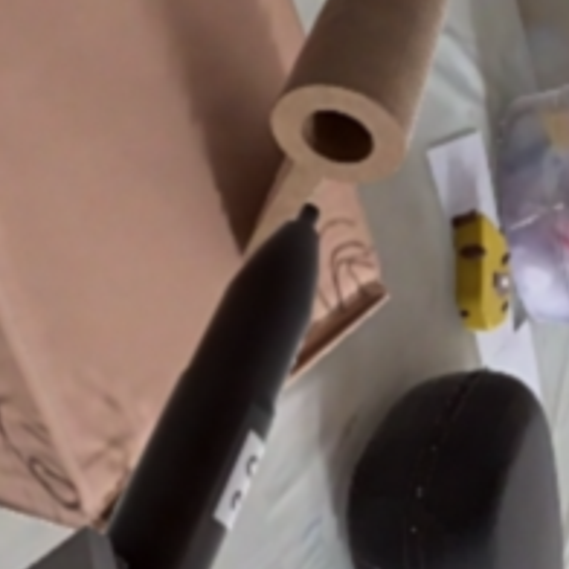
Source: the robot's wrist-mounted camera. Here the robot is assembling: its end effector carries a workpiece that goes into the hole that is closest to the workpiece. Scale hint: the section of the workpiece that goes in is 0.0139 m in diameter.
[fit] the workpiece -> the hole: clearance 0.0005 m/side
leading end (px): x=313, y=204
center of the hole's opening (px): x=336, y=137
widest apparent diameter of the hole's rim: 77 px
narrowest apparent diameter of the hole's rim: 50 px
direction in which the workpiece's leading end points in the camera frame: [0.38, -0.85, 0.37]
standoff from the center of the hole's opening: 2.31 cm
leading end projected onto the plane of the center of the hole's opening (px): x=349, y=112
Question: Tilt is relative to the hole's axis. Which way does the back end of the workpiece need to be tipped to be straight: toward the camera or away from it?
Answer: The back end needs to be tipped away from the camera.
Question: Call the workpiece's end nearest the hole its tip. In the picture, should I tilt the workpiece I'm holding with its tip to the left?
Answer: Yes
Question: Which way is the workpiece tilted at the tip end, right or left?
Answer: Right
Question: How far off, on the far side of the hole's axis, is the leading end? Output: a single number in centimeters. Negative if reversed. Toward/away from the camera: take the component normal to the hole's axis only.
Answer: -0.79
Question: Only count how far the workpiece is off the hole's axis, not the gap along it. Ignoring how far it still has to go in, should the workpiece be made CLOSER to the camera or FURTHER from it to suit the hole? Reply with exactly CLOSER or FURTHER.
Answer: FURTHER
